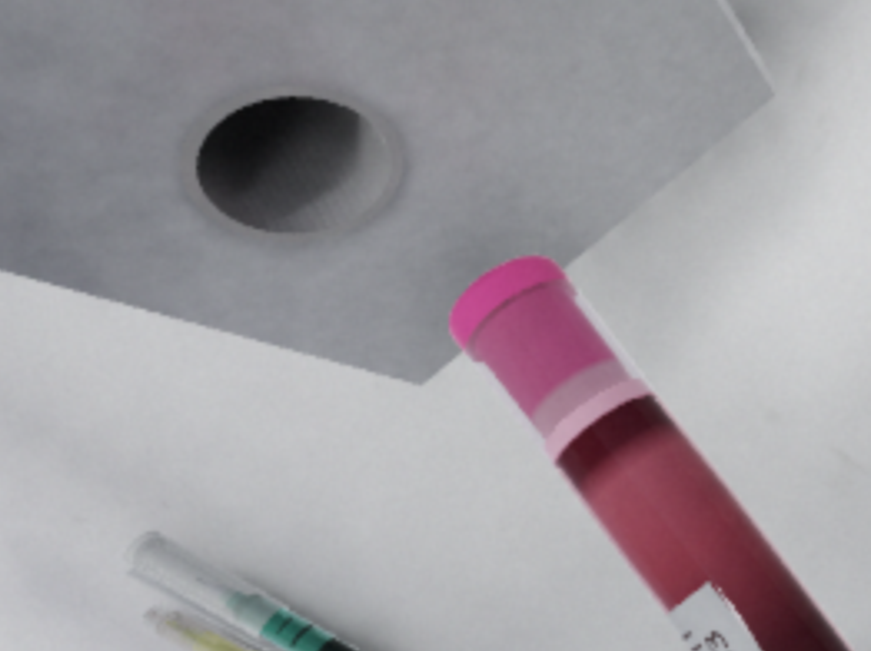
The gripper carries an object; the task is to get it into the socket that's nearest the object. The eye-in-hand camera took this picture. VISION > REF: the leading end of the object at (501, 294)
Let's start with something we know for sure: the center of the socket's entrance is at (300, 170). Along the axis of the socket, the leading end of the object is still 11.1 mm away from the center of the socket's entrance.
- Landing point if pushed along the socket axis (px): (432, 174)
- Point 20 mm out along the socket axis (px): (436, 411)
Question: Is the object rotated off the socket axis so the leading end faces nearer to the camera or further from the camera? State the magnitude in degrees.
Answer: 8.4 degrees nearer
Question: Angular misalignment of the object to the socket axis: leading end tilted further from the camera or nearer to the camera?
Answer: Nearer
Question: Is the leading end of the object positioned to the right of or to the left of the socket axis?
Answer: Right
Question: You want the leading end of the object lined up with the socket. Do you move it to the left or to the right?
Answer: Left
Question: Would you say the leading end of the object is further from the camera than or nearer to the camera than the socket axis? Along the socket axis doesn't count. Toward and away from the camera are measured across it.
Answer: Further
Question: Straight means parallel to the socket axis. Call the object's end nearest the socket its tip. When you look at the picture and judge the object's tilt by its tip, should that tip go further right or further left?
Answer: The tip should go further right.
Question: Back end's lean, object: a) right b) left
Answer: a
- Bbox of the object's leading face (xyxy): [443, 249, 556, 335]
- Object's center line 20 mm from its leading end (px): (664, 506)
